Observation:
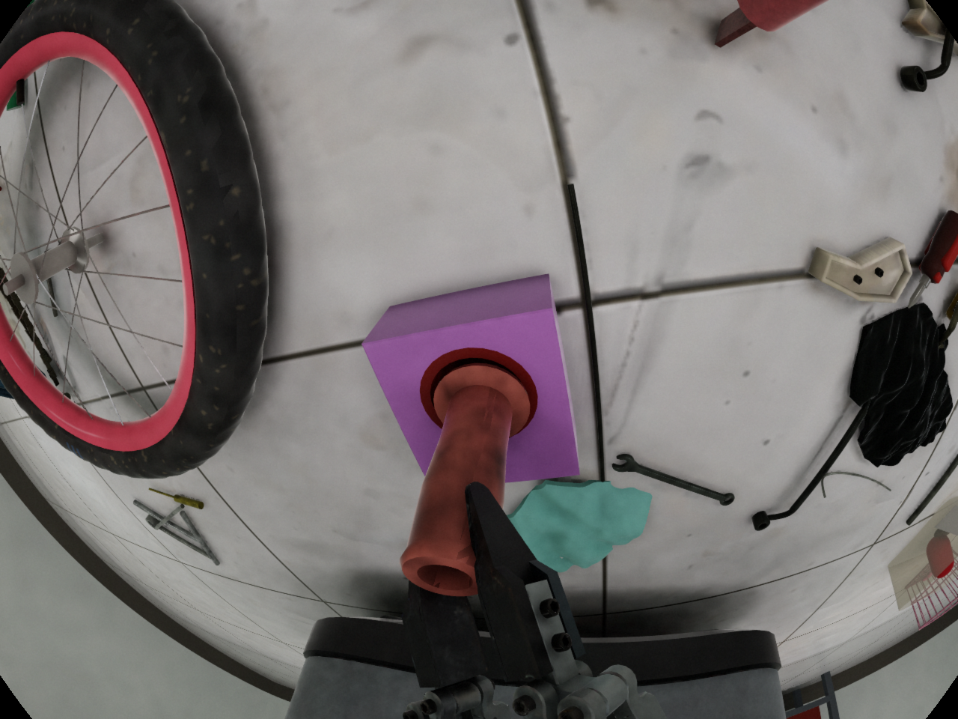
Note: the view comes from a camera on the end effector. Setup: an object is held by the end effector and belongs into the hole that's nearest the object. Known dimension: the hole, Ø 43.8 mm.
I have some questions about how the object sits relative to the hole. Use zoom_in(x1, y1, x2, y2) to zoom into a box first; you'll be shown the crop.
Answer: zoom_in(340, 290, 650, 600)
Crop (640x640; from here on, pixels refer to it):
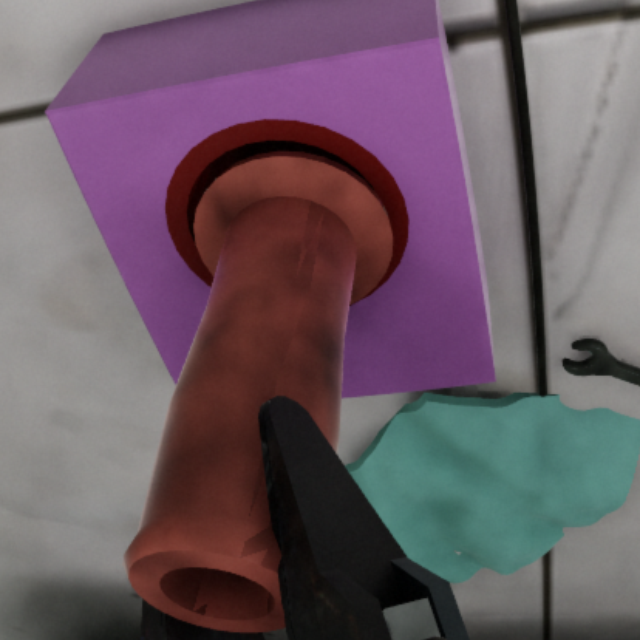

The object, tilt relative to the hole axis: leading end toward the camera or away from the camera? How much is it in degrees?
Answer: 0 degrees

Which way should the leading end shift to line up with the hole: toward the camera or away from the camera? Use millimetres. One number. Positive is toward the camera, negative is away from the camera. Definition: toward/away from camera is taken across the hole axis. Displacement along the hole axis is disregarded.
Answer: 0.1

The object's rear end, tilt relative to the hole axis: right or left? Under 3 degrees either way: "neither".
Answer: neither

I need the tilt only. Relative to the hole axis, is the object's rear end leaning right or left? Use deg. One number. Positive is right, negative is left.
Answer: 0
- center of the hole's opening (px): [285, 226]
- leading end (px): [293, 232]
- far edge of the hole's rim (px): [270, 297]
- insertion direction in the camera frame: [0.13, -0.53, 0.84]
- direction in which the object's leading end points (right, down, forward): [0.13, -0.52, 0.84]
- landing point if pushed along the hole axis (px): [294, 228]
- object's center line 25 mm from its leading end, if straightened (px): [278, 312]
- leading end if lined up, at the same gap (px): [284, 230]
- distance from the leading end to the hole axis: 2.2 mm
